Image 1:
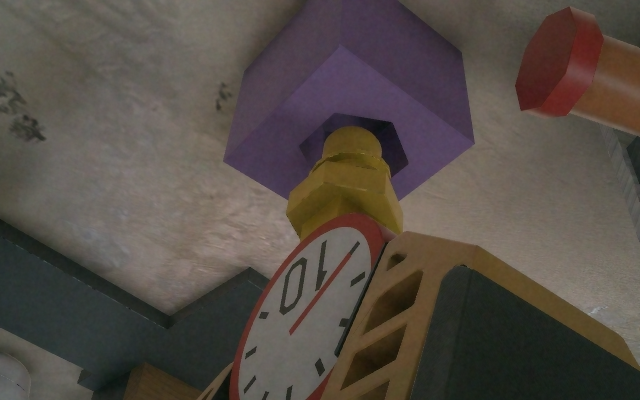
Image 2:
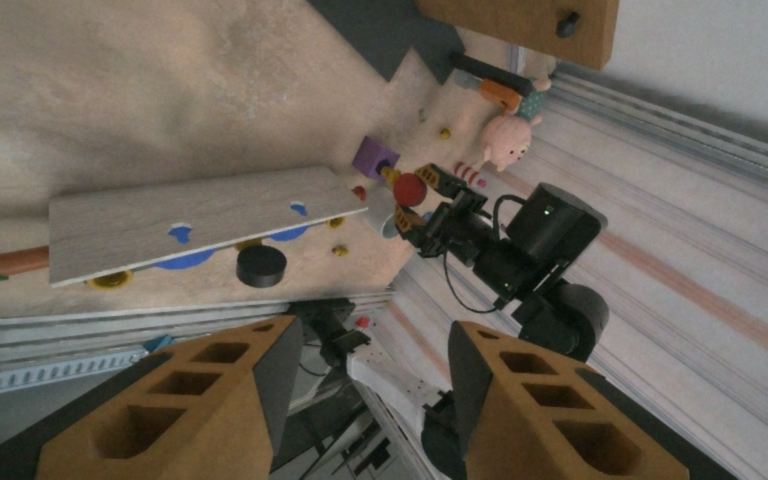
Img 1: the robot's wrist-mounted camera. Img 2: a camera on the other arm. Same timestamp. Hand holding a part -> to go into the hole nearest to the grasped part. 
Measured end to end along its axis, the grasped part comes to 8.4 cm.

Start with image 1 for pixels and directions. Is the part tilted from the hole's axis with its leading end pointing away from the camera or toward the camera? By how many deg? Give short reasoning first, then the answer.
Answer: Leading end at (353, 145)
50 mm back along its center line: (336, 297)
If it were straight, that would be at (346, 301)
The difference has a component of 3.5 px toward the camera
At about 2.89 px/mm, that's 3.5 / 2.89 = 1.2 mm
Its back end leans asin(1.2 / 50) = 1° that way, so its leading end points away from the camera
Answer: away, 1 degree

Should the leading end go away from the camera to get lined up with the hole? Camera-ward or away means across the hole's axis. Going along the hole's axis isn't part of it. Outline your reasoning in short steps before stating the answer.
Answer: Image 1: leading end at (353, 145), hole at (354, 154)
Image 2: leading end at (384, 170), hole at (382, 167)
Let g be the gap along the axis, d the offset away from image 1's camera, and s the offset to the right in image 1
s ≈ -0.4 mm
In image 1 it looks -2.4 mm out along the axis: 0.66 g + 0.75 d = -2.4
In image 2 it looks 4.3 mm out along the axis: 0.76 g - 0.51 d - 0.39 s = 4.3
Solving: g = 2.1 mm, d = -5.0 mm
Answer: yes

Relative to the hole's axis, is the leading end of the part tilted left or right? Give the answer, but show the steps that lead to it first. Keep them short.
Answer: Leading end at (353, 145)
50 mm back along its center line: (336, 297)
If it were straight, that would be at (346, 301)
The difference has a component of 10.1 px left
At about 4.78 px/mm, that's 10.1 / 4.78 = 2.1 mm
Its back end leans asin(2.1 / 50) = 2° that way, so its leading end points right
Answer: right
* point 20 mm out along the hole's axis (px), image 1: (352, 208)
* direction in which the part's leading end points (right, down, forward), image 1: [0.10, -0.69, 0.72]
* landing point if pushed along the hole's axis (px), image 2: (383, 169)
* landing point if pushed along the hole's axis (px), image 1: (353, 140)

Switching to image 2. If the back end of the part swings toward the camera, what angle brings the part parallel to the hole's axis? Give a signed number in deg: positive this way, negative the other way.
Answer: 3
